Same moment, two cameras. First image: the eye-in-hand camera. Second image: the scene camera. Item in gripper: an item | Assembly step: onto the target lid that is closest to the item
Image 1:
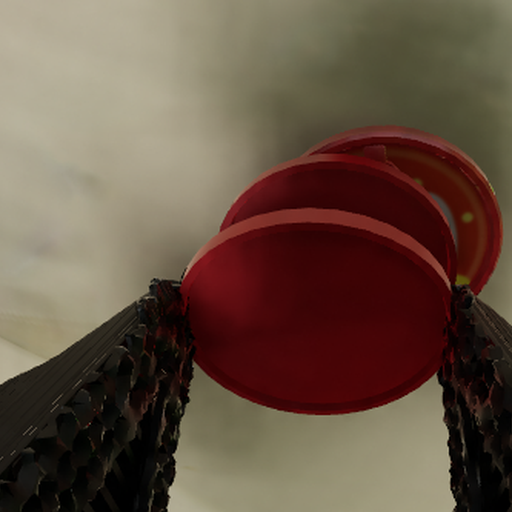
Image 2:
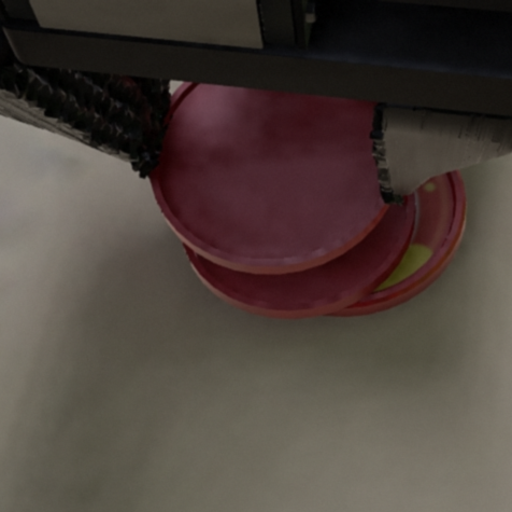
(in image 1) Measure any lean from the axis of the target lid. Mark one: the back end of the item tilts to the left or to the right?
right

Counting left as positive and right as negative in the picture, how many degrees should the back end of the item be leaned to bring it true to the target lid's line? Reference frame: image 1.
4.0°

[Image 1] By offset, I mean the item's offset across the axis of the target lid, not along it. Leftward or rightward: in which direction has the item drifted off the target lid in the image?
Leftward

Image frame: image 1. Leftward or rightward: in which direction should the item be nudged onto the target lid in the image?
Rightward

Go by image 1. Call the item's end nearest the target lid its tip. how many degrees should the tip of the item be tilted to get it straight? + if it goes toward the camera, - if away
-5.7°
